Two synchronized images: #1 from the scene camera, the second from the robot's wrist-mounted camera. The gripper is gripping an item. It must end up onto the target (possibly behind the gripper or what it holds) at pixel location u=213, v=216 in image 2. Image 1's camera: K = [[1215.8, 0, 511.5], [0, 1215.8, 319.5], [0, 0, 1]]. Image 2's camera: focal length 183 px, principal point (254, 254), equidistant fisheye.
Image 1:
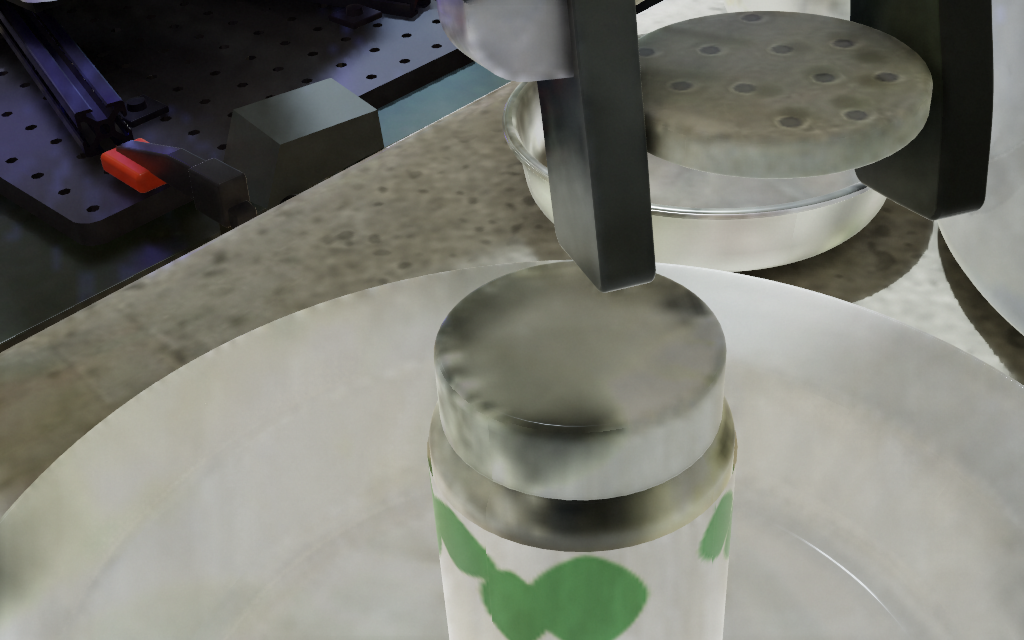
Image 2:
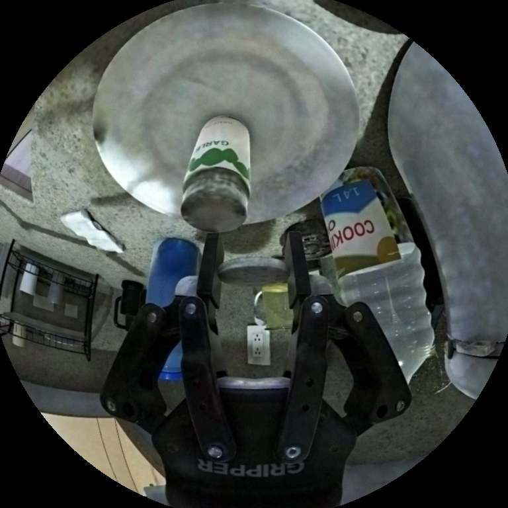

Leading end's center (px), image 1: (764, 105)
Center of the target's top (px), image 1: (578, 336)
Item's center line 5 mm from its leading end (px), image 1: (766, 68)
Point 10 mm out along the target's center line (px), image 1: (577, 276)
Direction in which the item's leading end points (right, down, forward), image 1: [0.06, 0.81, 0.58]
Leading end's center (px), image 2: (253, 270)
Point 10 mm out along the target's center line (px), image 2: (212, 230)
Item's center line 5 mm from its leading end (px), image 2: (253, 278)
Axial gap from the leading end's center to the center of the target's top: 33.2 mm
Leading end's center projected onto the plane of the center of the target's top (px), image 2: (252, 218)
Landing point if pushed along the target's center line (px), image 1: (747, 321)
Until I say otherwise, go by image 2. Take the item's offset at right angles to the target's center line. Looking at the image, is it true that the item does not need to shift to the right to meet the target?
Yes
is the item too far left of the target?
no
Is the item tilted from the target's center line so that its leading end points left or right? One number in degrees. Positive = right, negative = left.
0.7
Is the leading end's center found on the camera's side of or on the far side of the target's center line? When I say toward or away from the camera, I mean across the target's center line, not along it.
Far side
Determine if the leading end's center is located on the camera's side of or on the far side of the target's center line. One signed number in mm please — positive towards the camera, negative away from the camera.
-1.5
